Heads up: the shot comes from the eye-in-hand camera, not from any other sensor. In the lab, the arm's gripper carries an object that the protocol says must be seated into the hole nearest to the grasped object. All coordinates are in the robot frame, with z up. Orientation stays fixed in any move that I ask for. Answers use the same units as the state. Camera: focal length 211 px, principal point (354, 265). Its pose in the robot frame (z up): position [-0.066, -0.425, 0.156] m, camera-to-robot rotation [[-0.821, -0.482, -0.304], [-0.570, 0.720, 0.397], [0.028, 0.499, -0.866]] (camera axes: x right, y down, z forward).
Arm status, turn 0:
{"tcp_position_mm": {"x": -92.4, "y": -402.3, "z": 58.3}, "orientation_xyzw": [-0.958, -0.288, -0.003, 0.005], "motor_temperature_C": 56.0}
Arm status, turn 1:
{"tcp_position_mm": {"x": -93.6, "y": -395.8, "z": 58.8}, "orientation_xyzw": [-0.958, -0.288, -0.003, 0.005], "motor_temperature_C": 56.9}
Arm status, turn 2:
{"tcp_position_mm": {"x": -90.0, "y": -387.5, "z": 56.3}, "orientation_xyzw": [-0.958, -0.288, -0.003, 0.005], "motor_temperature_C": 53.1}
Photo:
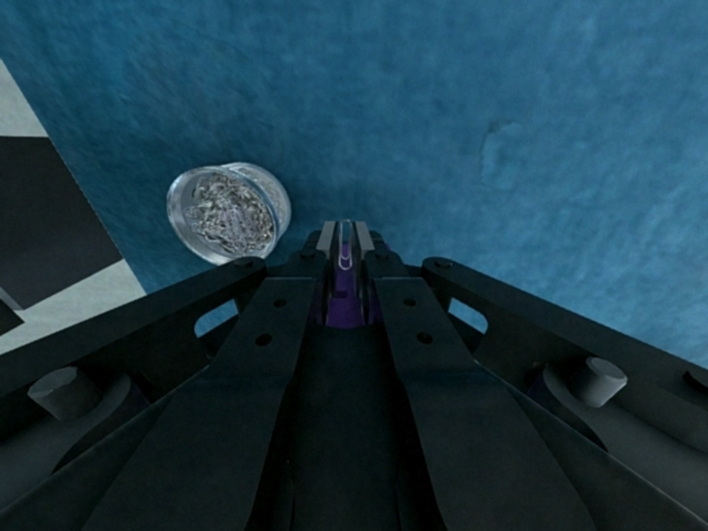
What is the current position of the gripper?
{"x": -90.0, "y": -387.5, "z": 56.3}
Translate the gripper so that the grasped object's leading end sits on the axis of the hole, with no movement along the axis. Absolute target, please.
{"x": -85.8, "y": -384.6, "z": 71.4}
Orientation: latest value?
[-0.958, -0.288, -0.003, 0.005]
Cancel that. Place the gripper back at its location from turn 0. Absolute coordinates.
{"x": -92.4, "y": -402.3, "z": 58.3}
